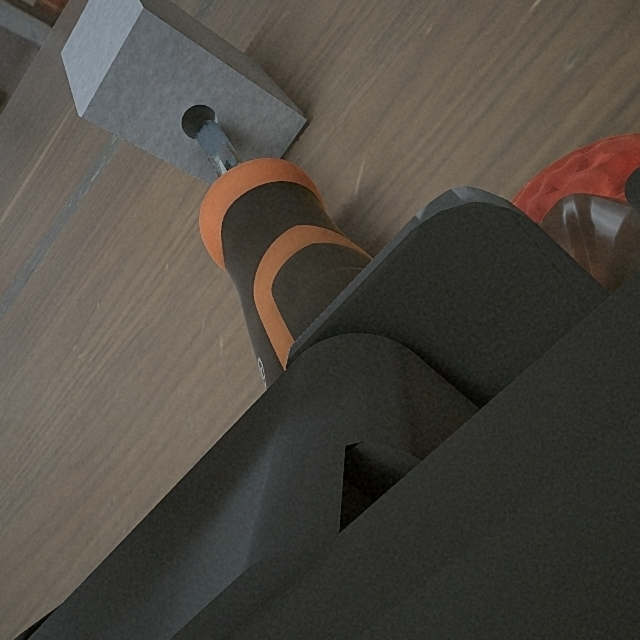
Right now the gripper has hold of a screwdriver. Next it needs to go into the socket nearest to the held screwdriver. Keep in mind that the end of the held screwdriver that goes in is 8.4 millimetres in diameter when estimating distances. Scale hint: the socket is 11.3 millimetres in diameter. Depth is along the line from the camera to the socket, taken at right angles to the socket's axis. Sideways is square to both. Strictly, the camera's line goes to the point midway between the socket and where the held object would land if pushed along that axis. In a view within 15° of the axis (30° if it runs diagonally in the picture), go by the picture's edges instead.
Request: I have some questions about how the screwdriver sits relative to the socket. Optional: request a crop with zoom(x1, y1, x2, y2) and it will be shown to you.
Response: zoom(150, 80, 260, 190)
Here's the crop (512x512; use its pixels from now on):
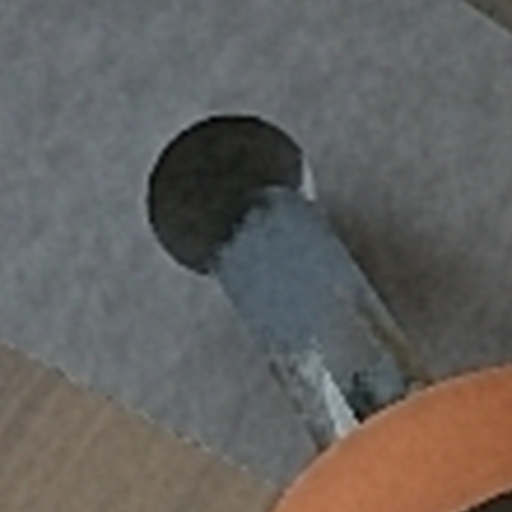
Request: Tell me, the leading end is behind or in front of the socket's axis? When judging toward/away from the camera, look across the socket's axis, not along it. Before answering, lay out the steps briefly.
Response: Leading end at (268, 244), socket at (231, 197)
Gap along the axis ≈ 1.4 mm
Pushed straight in, it lands at (263, 236)
Its miss has a component of 49.4 px away from the viewer
Scale that way ≈ 14.14 px/mm
Offset = 49.4 / 14.14 = 3.5 mm
Final answer: Behind
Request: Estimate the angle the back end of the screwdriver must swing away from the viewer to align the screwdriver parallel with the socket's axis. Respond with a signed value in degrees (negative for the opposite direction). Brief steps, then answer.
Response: If it were straight, the screwdriver would be seen about 27° from end-on
It's seen about 29° from end-on
Its back end leans 29 - 27 = 2° away from the viewer, so its leading end points toward the viewer
Final answer: -2
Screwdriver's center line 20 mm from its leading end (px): (354, 380)
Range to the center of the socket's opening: 21.1 cm
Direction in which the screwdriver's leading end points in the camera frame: [-0.39, -0.63, 0.68]
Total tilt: 2 deg
